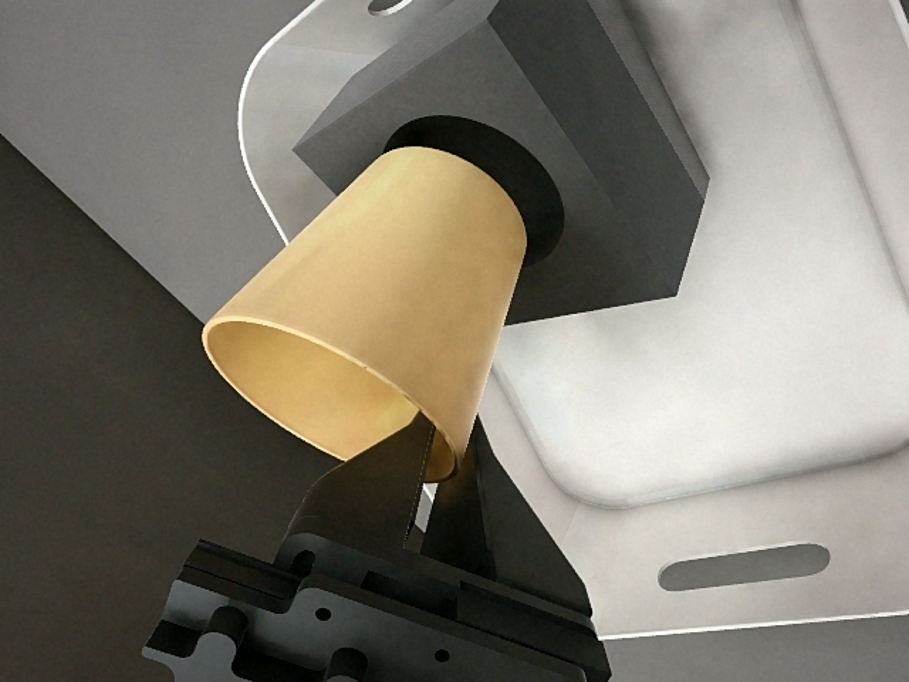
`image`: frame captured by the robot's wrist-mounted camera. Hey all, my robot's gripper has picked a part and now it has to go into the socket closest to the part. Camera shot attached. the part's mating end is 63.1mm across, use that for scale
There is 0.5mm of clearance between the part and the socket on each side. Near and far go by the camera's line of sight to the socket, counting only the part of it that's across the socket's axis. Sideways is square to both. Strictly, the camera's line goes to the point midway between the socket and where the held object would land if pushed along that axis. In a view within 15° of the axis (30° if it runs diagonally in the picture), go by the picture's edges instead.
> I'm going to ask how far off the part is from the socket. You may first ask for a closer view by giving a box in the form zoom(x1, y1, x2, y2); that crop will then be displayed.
zoom(180, 30, 710, 560)
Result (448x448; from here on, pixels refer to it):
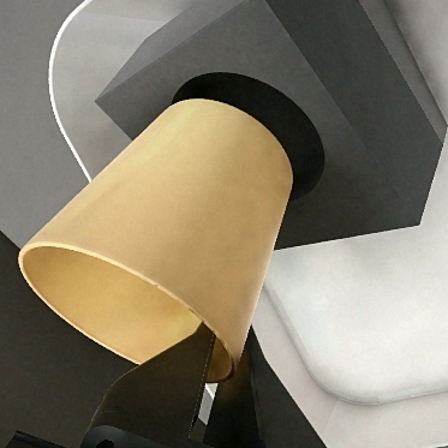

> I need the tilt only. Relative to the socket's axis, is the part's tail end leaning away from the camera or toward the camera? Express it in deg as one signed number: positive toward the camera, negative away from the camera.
0

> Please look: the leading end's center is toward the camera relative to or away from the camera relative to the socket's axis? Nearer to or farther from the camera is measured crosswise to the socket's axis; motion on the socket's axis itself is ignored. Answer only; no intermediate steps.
Away

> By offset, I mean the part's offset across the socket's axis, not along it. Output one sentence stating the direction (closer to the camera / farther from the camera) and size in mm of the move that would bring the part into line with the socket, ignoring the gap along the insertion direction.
Move it 5.0 mm closer to the camera.
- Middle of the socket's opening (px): [244, 144]
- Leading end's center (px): [224, 158]
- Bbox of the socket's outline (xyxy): [170, 72, 324, 202]
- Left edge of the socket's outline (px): [172, 100]
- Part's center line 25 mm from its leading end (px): [196, 205]
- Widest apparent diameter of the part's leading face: 149 px
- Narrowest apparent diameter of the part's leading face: 94 px
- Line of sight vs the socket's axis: 49°
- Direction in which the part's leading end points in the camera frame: [0.40, -0.77, 0.49]

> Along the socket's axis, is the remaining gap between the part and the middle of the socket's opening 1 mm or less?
No
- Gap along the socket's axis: 6.9 mm
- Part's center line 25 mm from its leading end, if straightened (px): [197, 205]
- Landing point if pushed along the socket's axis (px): [231, 146]
